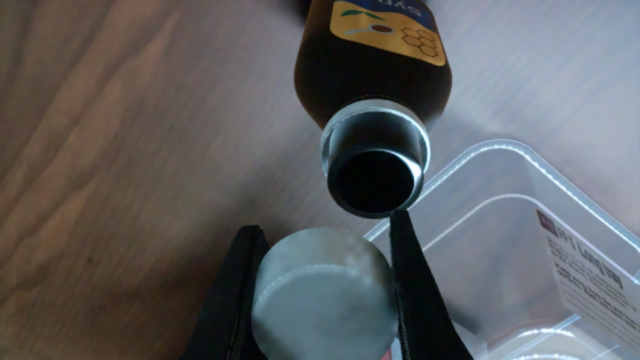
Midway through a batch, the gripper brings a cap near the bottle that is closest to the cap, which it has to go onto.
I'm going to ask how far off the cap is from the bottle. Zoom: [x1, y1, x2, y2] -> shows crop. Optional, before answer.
[120, 10, 470, 360]
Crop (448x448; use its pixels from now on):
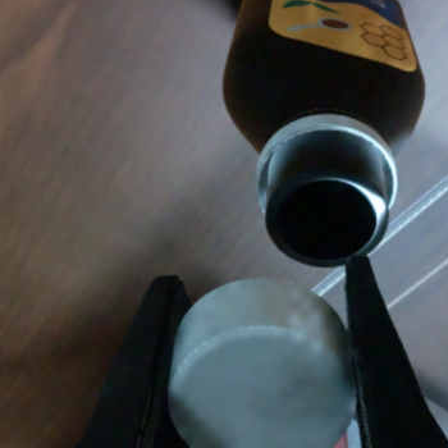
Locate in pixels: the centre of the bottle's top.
(326, 221)
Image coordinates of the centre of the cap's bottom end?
(261, 353)
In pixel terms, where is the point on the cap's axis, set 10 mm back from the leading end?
(261, 390)
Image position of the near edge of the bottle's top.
(329, 167)
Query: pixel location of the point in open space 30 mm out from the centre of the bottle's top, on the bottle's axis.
(329, 327)
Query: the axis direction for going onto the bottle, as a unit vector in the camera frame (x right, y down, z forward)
[0.06, -0.58, 0.81]
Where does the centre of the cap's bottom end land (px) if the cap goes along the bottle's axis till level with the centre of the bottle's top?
(269, 250)
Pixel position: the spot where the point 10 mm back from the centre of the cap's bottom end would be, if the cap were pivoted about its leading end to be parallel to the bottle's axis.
(258, 398)
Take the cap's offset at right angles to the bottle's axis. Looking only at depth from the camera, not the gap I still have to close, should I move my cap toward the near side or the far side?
Toward the near side.
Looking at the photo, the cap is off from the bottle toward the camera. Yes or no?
No
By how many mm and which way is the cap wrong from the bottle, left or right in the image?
11.4 mm left
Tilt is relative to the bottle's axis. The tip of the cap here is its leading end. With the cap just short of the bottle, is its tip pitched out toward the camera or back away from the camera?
Back away from the camera
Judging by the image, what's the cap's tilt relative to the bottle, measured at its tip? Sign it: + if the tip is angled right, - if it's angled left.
-3°
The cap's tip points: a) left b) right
a
